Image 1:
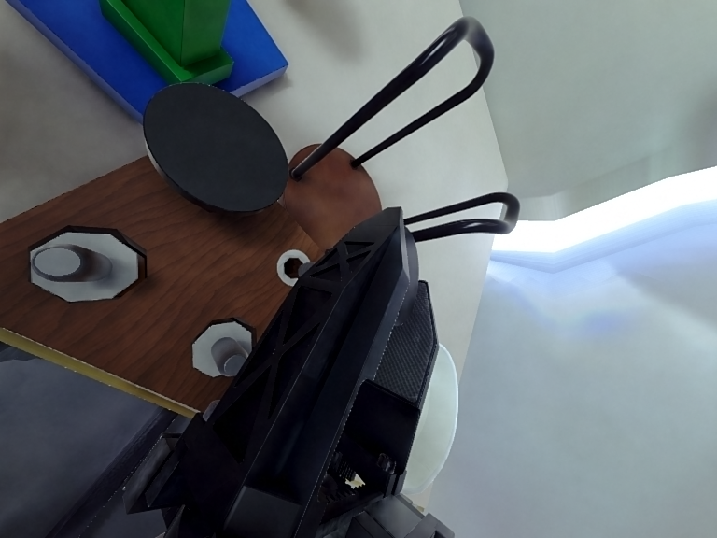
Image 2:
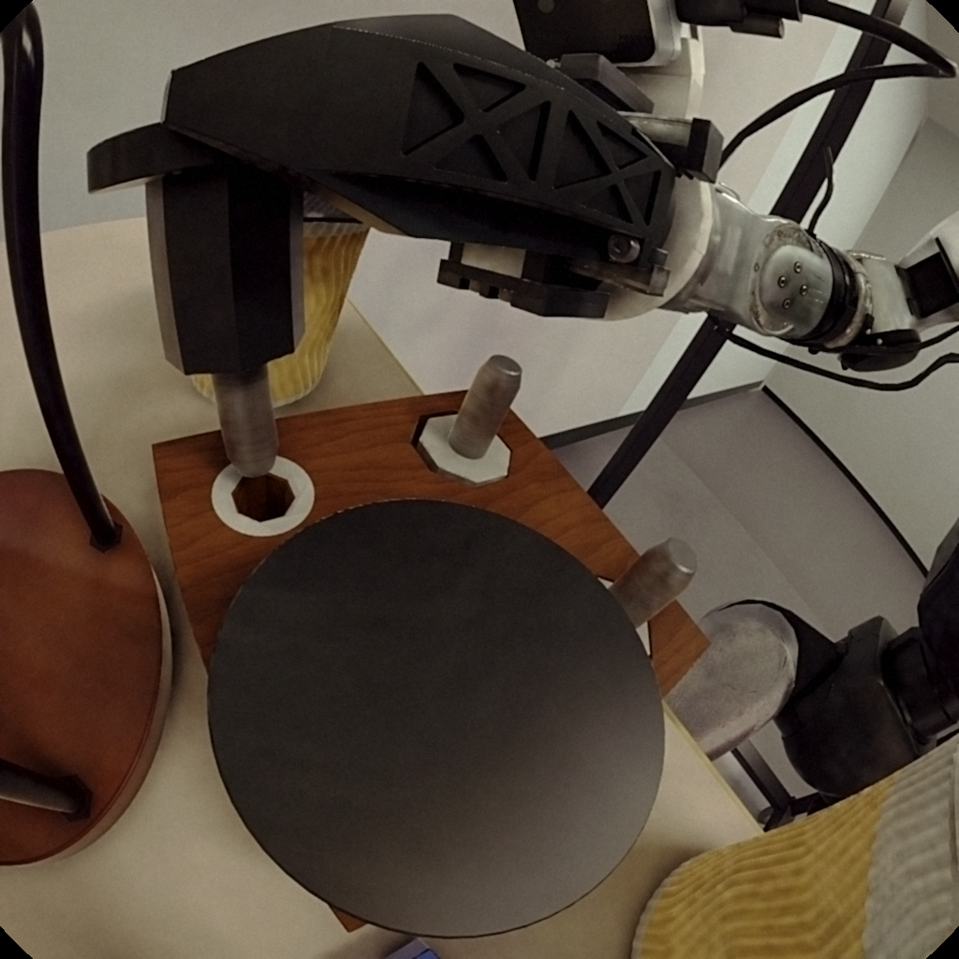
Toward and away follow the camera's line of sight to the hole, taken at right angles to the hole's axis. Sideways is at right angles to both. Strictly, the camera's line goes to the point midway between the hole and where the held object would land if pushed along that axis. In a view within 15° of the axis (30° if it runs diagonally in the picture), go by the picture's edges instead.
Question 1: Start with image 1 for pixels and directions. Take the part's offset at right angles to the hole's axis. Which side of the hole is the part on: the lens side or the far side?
the far side
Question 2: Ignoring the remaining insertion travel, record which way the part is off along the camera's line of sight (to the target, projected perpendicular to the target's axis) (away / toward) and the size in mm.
Away, 2.3 mm
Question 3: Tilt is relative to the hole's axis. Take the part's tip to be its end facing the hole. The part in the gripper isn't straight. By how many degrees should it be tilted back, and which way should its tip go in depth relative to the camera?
13°, tip away from the camera
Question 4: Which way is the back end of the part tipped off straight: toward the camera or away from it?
The back end is tipped away from the camera.
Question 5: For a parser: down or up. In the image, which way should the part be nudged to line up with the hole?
up
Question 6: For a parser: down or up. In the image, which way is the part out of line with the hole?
down
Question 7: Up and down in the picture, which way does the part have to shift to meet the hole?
Up
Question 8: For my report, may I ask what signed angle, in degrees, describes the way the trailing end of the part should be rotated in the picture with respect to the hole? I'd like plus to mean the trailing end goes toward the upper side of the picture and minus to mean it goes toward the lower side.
+6°
